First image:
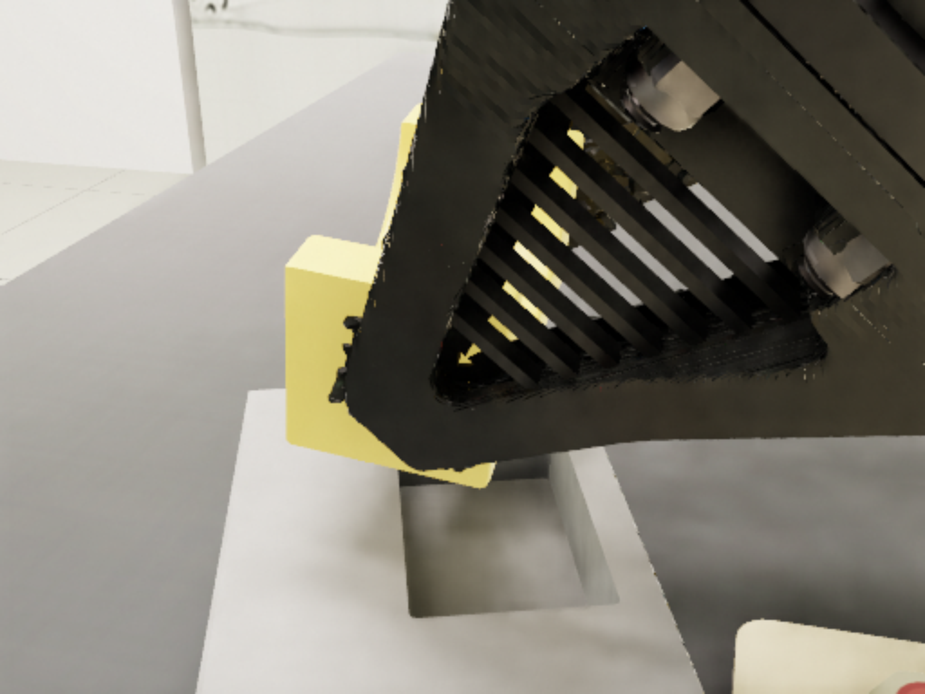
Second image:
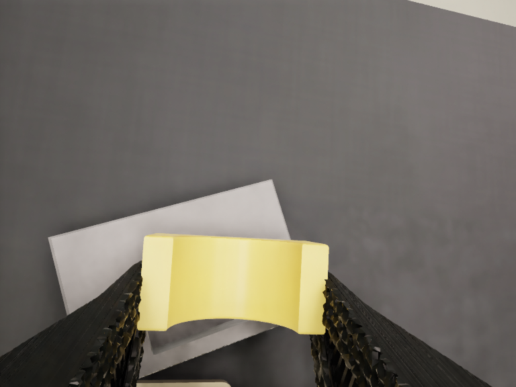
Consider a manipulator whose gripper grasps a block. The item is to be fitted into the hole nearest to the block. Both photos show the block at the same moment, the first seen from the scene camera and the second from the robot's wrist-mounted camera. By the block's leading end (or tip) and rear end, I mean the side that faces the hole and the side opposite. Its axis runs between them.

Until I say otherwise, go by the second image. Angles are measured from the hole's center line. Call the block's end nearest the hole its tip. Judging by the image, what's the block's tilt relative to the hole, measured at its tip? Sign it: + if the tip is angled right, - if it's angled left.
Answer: 7°

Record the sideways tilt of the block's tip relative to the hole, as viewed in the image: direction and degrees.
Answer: Right, 7°

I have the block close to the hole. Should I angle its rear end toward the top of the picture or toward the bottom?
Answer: Top

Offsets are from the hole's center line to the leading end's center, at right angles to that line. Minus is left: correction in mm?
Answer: -2.8 mm

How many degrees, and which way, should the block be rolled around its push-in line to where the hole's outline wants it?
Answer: 19° counterclockwise.

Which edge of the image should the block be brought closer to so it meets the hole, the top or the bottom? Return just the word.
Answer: bottom
